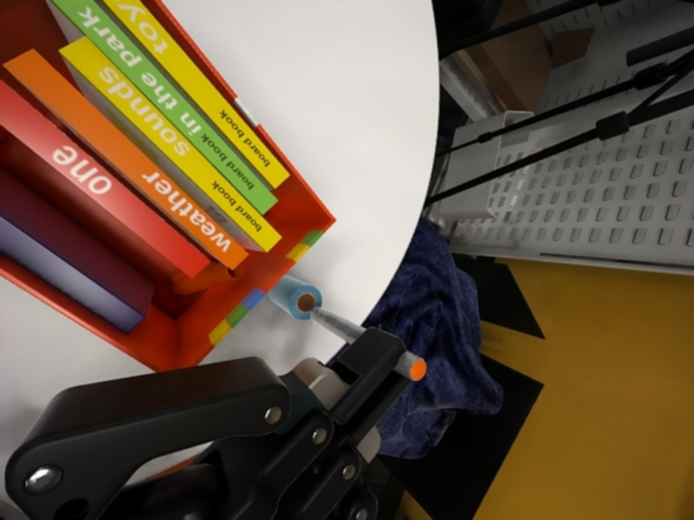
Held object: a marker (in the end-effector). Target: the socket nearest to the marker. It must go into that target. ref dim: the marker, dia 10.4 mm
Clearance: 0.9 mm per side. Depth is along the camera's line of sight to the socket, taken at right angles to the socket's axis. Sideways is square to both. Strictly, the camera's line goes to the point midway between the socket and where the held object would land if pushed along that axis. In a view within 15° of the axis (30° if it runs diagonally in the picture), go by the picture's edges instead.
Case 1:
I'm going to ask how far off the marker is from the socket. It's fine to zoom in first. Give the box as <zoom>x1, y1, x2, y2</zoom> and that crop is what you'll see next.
<zoom>240, 280, 340, 380</zoom>
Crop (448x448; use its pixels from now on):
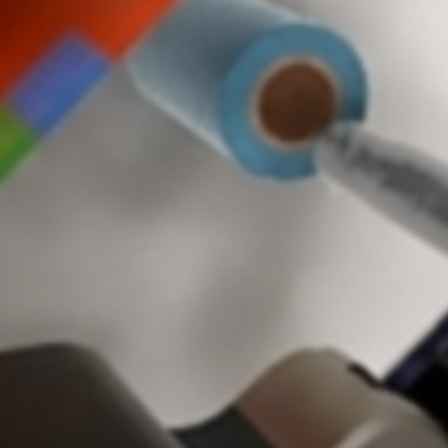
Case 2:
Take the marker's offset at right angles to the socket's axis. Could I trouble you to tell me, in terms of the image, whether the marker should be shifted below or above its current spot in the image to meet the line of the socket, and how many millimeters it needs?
Above, 2.8 mm
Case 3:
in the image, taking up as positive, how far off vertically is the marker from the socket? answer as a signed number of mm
-2.8 mm
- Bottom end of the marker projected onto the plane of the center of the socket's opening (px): (299, 126)
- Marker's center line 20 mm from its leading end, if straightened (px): (373, 171)
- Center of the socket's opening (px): (296, 103)
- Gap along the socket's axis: 5.6 mm
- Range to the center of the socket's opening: 20.4 cm
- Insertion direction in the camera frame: [-0.51, -0.10, 0.86]
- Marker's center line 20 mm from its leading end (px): (374, 168)
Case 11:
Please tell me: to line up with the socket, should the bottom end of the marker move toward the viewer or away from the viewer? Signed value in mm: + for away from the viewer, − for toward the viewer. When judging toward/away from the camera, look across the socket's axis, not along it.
-2.5
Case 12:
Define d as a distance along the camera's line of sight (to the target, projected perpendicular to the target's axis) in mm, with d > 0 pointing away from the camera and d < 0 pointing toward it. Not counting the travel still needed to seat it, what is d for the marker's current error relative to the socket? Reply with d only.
2.5
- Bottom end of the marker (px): (314, 135)
